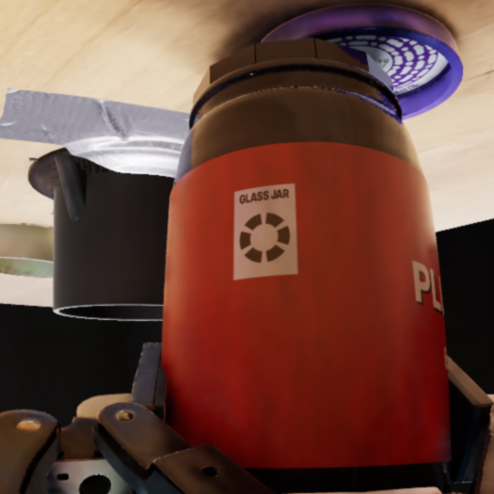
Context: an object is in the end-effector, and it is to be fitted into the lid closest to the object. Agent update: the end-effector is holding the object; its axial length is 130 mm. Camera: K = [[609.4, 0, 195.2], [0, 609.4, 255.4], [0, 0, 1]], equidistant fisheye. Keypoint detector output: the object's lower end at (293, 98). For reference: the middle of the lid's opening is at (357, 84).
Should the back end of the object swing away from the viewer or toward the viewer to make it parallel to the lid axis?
Away
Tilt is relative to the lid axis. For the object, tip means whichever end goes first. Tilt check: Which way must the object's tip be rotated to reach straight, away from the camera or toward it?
The tip must be rotated 8.3° toward the camera.
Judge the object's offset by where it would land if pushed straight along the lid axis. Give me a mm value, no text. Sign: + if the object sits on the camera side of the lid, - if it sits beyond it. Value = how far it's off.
6.2
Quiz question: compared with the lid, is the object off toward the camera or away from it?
Toward it
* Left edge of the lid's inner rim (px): (261, 92)
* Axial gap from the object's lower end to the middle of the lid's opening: 6.0 mm
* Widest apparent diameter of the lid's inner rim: 190 px
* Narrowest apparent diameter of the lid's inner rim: 86 px
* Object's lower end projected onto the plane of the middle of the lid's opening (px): (292, 80)
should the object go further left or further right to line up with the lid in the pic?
further right
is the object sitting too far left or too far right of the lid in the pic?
too far left
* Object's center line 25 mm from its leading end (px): (298, 172)
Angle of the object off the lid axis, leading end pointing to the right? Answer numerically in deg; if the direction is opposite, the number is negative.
0.0
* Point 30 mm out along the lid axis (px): (366, 176)
